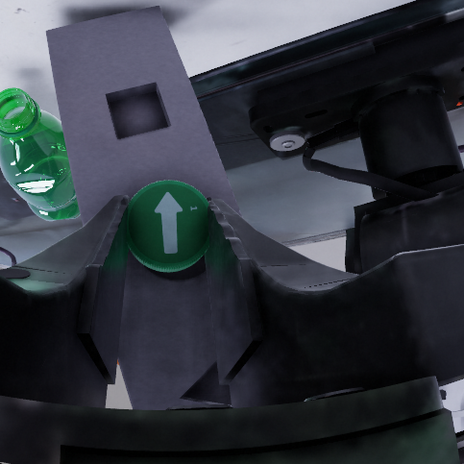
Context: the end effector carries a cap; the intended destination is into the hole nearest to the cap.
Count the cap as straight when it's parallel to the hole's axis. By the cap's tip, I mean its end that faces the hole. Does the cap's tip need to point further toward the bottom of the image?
Yes
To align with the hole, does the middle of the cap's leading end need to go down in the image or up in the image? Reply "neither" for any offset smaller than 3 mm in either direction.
neither
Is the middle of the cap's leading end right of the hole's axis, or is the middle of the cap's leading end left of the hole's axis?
left
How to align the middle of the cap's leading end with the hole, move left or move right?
right
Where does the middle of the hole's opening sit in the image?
[177, 237]
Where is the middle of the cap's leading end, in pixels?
[168, 229]
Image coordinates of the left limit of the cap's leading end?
[124, 228]
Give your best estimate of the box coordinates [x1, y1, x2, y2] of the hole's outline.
[132, 195, 220, 280]
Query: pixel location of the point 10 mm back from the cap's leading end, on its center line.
[169, 224]
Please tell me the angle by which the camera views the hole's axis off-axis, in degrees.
14
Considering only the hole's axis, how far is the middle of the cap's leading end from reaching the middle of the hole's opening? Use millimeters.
Can't tell exactly from nearly end-on: probably 11 to 28 mm. A look from the side would settle it.
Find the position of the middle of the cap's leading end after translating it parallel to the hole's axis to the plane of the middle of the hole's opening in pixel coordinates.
[167, 240]
